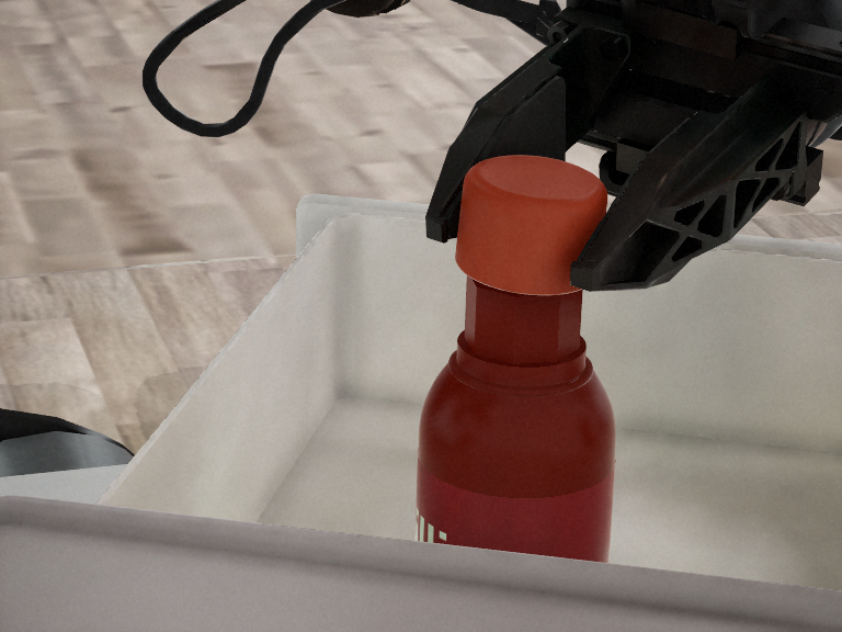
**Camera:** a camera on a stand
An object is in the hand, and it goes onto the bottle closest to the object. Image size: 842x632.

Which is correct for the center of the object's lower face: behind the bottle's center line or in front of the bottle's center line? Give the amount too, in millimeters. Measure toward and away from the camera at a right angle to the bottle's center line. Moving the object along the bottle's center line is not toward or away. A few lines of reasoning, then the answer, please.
Lower end at (525, 266), bottle at (523, 277)
Gap along the axis ≈ 3.4 mm
Pushed straight on, it lands at (525, 281)
Its miss has a component of 4.0 px toward the viewer
Scale that way ≈ 1.62 px/mm
Offset = 4.0 / 1.62 = 2.5 mm
Final answer: in front, 2.5 mm

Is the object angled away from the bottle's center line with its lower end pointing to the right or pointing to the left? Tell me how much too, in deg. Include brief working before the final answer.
Lower end at (525, 266)
20 mm back along its center line: (537, 178)
If it were straight, that would be at (530, 176)
The difference has a component of 7.0 px to the right
At about 4.79 px/mm, that's 7.0 / 4.79 = 1.5 mm
Its top leans asin(1.5 / 20) = 4° that way, so its lower end points to the left
Final answer: left, 4°

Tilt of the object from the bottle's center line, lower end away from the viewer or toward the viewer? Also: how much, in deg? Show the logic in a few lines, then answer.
If it were straight, the object would be seen about 70° from end-on
It's seen about 67° from end-on
Its top leans 70 - 67 = 3° toward the viewer, so its lower end points away from the viewer
Final answer: away, 3°
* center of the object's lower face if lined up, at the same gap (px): (524, 262)
